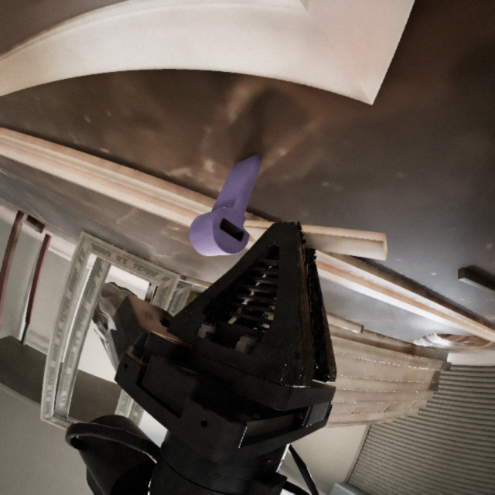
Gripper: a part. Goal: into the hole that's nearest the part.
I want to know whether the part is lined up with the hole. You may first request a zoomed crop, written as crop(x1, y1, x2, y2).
crop(180, 130, 370, 320)
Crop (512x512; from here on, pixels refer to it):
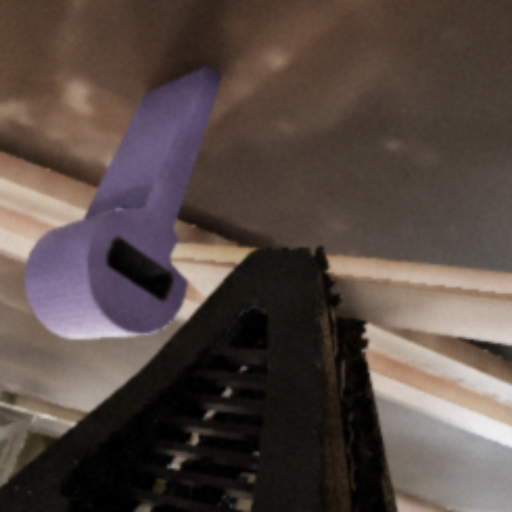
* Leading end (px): (194, 271)
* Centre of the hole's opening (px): (140, 269)
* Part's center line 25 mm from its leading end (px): (286, 282)
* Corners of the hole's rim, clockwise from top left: (116, 236), (172, 275), (163, 301), (106, 263)
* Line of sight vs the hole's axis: 39.3°
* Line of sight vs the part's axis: 50.8°
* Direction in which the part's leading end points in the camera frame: [-0.76, -0.13, 0.64]
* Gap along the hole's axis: 21.6 mm
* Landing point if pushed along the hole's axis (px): (136, 280)
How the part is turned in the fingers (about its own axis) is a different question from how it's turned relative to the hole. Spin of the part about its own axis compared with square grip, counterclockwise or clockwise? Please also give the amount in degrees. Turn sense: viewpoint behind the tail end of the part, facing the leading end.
0.0°
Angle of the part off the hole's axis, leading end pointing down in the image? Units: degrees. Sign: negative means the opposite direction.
-11.9
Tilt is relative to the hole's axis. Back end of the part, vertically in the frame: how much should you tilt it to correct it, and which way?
11.9°, up
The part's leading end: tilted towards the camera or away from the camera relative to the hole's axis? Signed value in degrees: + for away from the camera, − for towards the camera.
-5.8
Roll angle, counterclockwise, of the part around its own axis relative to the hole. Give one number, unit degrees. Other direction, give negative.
-3.0
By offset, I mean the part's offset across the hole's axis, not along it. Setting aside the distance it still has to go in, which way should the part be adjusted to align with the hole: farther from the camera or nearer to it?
Farther
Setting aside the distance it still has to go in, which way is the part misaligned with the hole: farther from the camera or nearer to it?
Nearer
